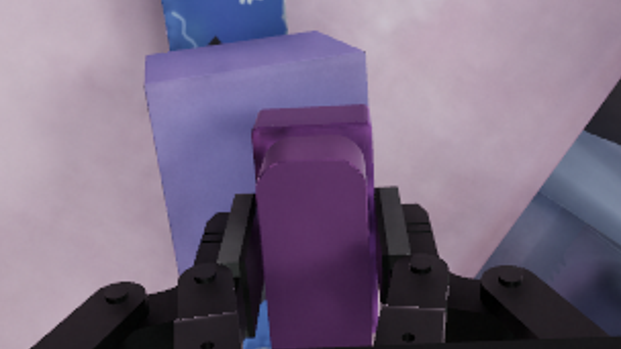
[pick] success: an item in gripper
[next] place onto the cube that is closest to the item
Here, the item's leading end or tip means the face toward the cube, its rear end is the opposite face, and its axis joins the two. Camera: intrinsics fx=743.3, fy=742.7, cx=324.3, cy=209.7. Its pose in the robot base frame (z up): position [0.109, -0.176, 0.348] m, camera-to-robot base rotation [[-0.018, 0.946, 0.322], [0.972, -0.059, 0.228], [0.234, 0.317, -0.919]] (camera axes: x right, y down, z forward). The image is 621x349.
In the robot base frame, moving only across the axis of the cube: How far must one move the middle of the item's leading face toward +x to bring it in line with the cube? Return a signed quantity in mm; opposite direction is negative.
-3.4

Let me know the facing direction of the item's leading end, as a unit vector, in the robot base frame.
[-0.07, 0.25, -0.97]

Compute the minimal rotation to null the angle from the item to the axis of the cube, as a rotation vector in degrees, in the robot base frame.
[-14, -4, 0]

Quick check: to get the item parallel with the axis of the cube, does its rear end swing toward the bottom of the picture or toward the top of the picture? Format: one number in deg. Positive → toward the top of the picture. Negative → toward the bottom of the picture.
4

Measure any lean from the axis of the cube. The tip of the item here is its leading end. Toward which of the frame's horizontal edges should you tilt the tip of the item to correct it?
Toward the bottom edge

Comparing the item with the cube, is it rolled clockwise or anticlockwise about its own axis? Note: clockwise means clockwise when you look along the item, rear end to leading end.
Clockwise

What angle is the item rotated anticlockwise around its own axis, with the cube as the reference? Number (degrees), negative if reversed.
-2

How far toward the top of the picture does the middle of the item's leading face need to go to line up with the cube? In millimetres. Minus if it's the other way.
3.6

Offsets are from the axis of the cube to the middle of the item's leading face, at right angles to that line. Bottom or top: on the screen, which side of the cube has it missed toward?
bottom
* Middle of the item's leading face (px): [320, 211]
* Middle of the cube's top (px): [271, 173]
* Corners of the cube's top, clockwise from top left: [142, 81], [366, 50], [381, 251], [180, 290]
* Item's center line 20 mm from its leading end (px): [318, 240]
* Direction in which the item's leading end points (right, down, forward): [0.02, -0.39, 0.92]
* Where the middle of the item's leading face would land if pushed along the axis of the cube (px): [299, 181]
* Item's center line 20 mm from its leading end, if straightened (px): [337, 234]
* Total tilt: 15°
